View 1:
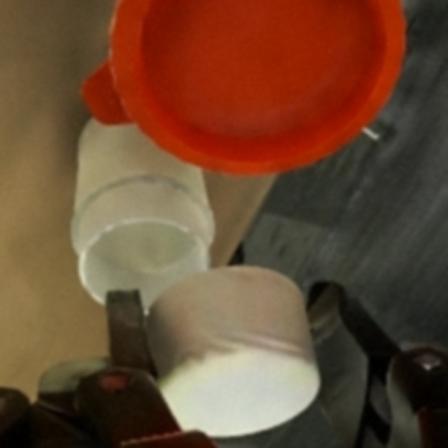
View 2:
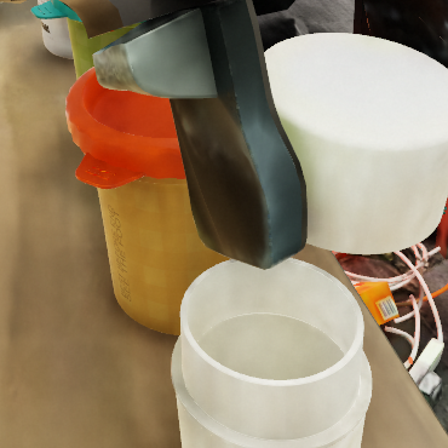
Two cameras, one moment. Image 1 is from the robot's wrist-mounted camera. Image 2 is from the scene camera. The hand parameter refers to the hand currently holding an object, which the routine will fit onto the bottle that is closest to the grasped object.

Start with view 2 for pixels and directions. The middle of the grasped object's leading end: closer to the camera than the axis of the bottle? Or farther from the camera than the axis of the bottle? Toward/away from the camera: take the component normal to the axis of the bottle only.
farther
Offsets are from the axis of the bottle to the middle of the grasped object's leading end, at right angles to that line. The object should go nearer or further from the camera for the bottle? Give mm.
Nearer, 13 mm.
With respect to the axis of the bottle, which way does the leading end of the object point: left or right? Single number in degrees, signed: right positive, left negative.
-7.1
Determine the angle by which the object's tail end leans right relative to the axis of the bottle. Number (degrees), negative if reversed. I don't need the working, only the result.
+7.1
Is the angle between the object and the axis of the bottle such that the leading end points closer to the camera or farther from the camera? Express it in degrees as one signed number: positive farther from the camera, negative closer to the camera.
+3.6
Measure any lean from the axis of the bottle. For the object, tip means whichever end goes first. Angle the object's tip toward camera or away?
toward
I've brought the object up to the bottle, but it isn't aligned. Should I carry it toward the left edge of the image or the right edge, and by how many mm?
The left edge, 10 mm
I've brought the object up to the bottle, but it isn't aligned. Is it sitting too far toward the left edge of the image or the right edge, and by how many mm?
The right edge, 10 mm
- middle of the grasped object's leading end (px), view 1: (225, 316)
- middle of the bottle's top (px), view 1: (144, 269)
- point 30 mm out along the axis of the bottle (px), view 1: (149, 374)
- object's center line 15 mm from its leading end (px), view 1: (235, 378)
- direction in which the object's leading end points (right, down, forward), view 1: [-0.03, -0.76, 0.65]
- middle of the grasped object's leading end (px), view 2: (336, 183)
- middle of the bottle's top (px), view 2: (270, 313)
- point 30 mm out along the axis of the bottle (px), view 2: (271, 159)
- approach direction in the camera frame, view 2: [0.09, 0.88, 0.47]
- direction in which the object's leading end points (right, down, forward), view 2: [-0.02, 0.83, 0.55]
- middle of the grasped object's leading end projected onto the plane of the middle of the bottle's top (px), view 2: (332, 266)
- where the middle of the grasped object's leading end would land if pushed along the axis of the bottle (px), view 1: (217, 257)
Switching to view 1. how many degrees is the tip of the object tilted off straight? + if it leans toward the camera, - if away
+7.6°
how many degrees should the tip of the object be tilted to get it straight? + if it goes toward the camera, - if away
-7.6°
